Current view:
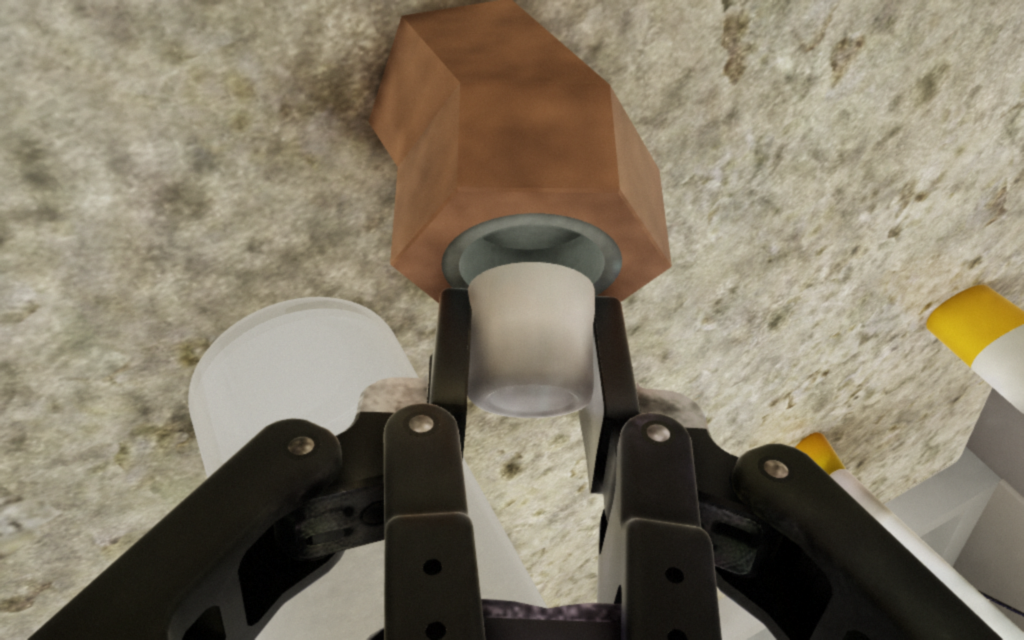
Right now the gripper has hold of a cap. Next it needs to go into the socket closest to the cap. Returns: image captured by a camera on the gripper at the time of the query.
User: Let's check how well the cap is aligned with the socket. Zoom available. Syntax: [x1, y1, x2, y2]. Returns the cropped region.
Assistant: [440, 180, 690, 430]
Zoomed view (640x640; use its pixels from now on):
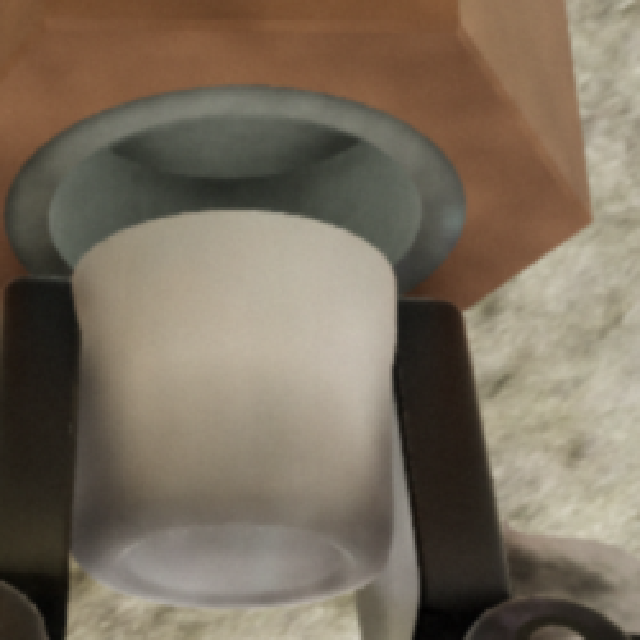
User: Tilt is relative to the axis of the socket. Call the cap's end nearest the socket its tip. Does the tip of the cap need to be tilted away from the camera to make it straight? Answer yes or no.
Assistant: yes
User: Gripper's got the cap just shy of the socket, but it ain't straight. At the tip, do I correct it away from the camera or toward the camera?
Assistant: Away
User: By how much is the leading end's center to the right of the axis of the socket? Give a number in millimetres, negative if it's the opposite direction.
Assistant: -0.3
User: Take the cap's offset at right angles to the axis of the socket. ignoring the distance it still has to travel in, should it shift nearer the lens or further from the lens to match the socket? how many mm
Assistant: nearer the lens, 4.9 mm
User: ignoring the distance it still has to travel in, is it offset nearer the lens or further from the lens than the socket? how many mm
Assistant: further from the lens, 4.9 mm
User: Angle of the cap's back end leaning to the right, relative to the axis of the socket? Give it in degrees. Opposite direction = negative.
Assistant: -1
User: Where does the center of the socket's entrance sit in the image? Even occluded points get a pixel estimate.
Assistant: [234, 224]
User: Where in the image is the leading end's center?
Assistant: [232, 285]
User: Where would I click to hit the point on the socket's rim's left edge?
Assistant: [49, 228]
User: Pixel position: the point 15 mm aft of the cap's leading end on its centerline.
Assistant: [233, 456]
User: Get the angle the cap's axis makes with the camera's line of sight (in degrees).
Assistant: 64
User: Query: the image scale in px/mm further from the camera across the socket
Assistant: 6.8
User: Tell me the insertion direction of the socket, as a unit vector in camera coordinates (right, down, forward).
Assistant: [-0.01, -0.87, 0.48]
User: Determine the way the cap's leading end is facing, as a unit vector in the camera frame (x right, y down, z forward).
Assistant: [0.00, -0.91, 0.41]
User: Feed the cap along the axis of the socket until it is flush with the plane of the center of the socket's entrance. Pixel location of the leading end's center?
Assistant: [231, 256]
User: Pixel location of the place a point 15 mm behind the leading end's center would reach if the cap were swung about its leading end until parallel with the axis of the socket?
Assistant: [236, 449]
